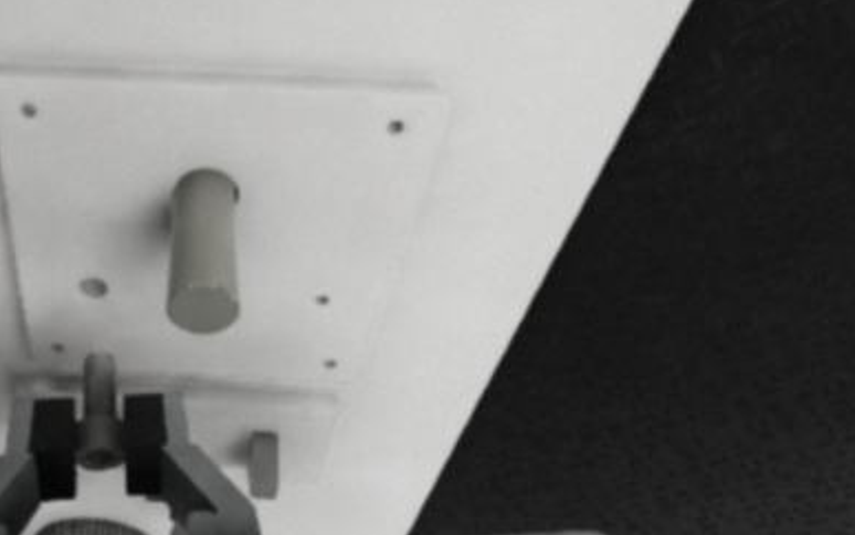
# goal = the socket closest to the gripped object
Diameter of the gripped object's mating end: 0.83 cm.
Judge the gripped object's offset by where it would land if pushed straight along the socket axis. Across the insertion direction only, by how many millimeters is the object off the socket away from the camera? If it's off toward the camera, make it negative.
-3 mm

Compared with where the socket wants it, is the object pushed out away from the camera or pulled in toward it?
Pulled in

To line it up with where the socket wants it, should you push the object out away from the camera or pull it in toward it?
Push out

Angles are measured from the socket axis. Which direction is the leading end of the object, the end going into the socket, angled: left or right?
left

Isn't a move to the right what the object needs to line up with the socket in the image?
No

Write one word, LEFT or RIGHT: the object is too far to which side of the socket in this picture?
RIGHT
